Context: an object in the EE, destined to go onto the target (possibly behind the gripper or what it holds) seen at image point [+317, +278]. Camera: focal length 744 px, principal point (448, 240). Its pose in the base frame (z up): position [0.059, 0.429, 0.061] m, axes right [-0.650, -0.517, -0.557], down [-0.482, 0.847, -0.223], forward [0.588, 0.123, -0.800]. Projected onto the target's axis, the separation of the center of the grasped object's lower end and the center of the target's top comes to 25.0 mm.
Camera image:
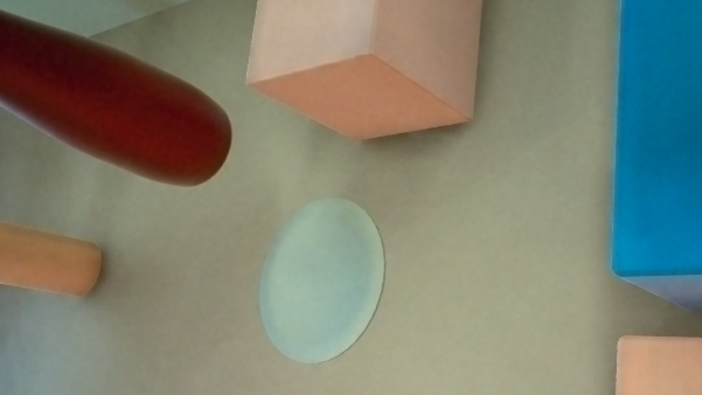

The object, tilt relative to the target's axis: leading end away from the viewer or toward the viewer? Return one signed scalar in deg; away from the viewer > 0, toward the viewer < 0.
+10

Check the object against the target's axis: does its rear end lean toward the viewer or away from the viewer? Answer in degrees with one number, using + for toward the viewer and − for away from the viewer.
+10

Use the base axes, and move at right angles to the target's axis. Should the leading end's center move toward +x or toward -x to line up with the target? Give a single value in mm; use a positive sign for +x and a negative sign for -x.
-20

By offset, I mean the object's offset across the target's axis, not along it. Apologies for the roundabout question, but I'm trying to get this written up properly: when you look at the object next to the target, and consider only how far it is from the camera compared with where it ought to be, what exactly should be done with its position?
Move it closer to the camera

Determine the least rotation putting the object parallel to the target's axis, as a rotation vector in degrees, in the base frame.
[-4, 9, 0]

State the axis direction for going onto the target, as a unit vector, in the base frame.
[0.00, 0.00, -1.00]
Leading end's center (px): (198, 144)
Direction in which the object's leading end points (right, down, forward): [0.41, 0.21, 0.89]
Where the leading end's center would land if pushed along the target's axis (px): (294, 182)
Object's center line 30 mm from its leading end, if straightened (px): (40, 82)
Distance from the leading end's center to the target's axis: 24 mm
